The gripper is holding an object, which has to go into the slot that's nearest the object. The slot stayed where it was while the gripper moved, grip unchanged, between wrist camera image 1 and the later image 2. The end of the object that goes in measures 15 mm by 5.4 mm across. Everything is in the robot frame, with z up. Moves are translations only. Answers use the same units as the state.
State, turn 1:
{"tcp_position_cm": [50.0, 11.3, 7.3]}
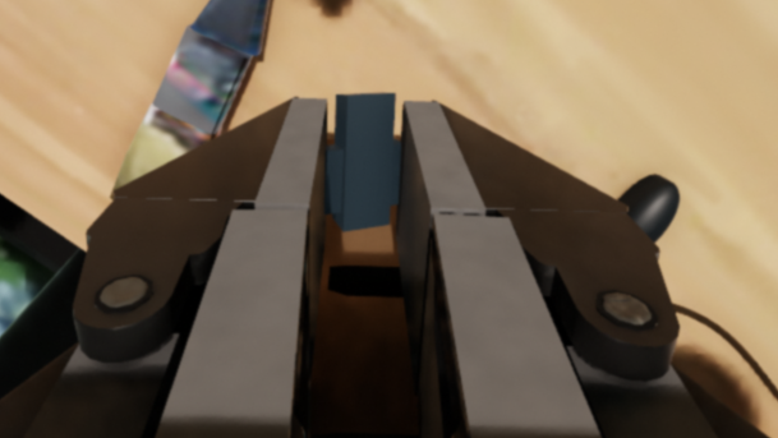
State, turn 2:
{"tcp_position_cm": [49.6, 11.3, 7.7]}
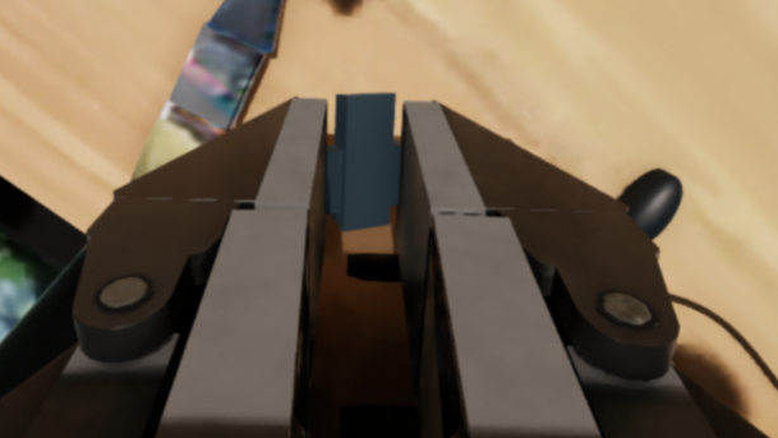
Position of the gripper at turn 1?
[50.0, 11.3, 7.3]
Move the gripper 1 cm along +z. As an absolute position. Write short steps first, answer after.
Now at [49.6, 11.3, 7.7]
Move by [0.0, 0.0, 1.0]
x: 49.6 + 0.0 = 49.6
y: 11.3 + 0.0 = 11.3
z: 7.7 + 1.0 = 8.7
=> [49.6, 11.3, 8.7]
